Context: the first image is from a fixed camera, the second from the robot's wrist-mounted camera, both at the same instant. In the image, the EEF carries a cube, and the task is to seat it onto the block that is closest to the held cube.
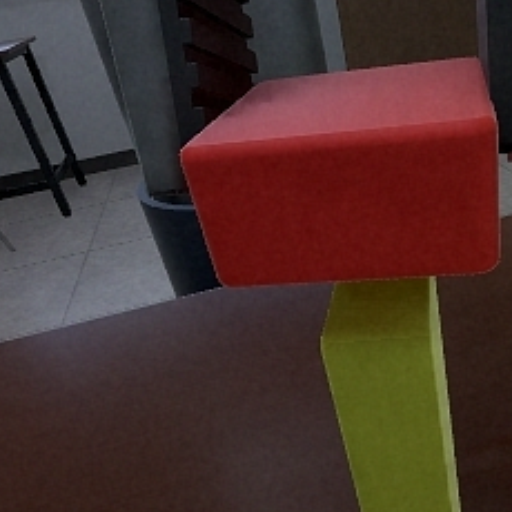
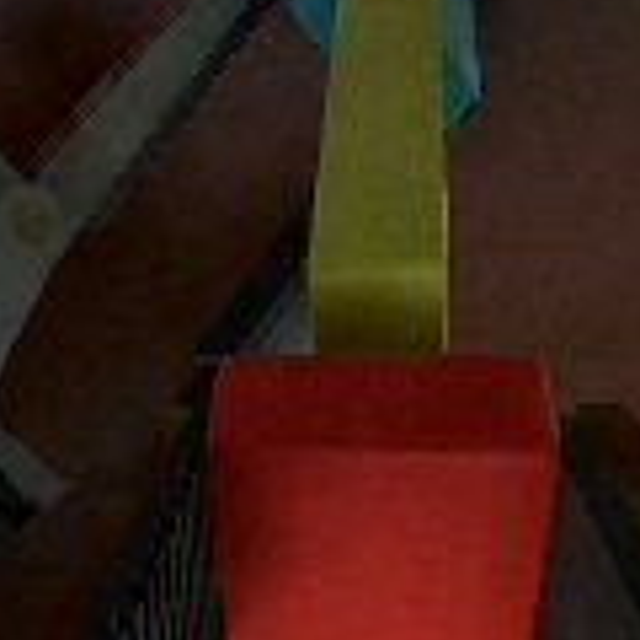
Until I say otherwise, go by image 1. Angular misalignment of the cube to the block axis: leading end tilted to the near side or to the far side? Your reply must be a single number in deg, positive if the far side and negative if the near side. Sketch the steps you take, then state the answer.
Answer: Leading end at (369, 223)
10 mm back along its center line: (357, 142)
If it were straight, that would be at (356, 142)
The difference has a component of 0.1 px to the near side
At about 2.57 px/mm, that's 0.1 / 2.57 = 0.0 mm
Its rear end leans asin(0.0 / 10) = 0° that way
=> 0

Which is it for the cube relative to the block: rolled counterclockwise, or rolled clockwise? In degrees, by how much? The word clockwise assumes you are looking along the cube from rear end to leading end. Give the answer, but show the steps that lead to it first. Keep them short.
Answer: Across its leading end, its midline runs from (253, 232) to (493, 214)
Matched to the block, that would run from (252, 233) to (492, 212)
So it's rolled about 2° clockwise
=> Clockwise, 2 degrees

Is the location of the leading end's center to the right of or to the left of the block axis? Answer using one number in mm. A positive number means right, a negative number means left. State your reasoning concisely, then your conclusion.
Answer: Leading end at (369, 223), block at (381, 276)
Gap along the axis ≈ 9.3 mm
Pushed straight on, it lands at (379, 288)
Its miss has a component of 3.4 px left
Scale that way ≈ 7.53 px/mm
Offset = 3.4 / 7.53 = 0.5 mm
=> -0.5

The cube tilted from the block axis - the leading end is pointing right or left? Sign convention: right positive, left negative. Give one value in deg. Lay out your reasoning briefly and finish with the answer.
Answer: Leading end at (369, 223)
10 mm back along its center line: (357, 142)
If it were straight, that would be at (356, 142)
The difference has a component of 0.9 px right
At about 8.85 px/mm, that's 0.9 / 8.85 = 0.1 mm
Its rear end leans asin(0.1 / 10) = 1° that way, so its leading end points left
=> -1

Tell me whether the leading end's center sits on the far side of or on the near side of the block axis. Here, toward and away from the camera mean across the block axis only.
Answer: Near side

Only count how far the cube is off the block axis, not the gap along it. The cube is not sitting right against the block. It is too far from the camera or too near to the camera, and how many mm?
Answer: Too near to the camera, by 3.3 mm.

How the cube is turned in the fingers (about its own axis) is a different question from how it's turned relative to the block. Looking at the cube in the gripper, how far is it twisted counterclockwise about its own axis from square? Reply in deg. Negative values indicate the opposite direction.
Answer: -1

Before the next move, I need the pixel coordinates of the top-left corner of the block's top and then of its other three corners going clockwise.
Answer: (344, 235), (430, 227), (431, 332), (316, 340)

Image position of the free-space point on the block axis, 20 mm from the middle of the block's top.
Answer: (358, 128)

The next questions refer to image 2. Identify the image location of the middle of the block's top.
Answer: (378, 405)

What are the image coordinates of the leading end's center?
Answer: (378, 489)

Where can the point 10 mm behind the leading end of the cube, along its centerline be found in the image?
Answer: (378, 555)

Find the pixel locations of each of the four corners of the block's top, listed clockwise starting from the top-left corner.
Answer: (304, 271), (450, 267), (440, 517), (318, 518)

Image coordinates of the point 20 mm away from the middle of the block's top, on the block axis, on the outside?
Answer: (376, 530)

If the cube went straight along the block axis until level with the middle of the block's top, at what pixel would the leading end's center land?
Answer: (379, 434)

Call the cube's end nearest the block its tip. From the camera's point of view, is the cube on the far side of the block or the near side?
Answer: The far side
